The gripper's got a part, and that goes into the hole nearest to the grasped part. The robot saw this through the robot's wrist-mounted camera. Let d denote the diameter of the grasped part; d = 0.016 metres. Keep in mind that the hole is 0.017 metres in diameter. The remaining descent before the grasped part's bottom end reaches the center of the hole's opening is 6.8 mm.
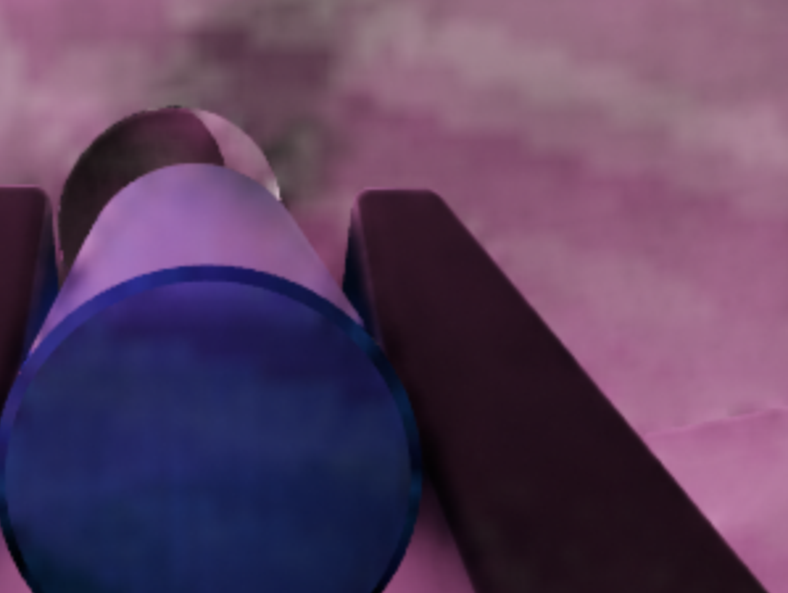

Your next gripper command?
Swing the part's rear end 15° right and 4° down in the image, pivoting on its leading end. Move the part 2.6 mm up in the image. Then push it straight in.
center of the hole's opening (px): (172, 222)
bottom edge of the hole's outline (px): (172, 333)
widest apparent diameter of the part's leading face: 225 px
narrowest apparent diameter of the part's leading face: 221 px
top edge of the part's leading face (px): (195, 162)
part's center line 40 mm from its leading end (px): (204, 416)
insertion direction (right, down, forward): [-0.26, -0.20, 0.94]
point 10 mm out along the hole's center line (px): (210, 248)
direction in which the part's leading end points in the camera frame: [0.00, -0.14, 0.99]
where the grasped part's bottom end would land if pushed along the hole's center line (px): (170, 256)
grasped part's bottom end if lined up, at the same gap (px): (196, 239)
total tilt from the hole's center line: 16°
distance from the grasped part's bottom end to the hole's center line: 2.6 mm
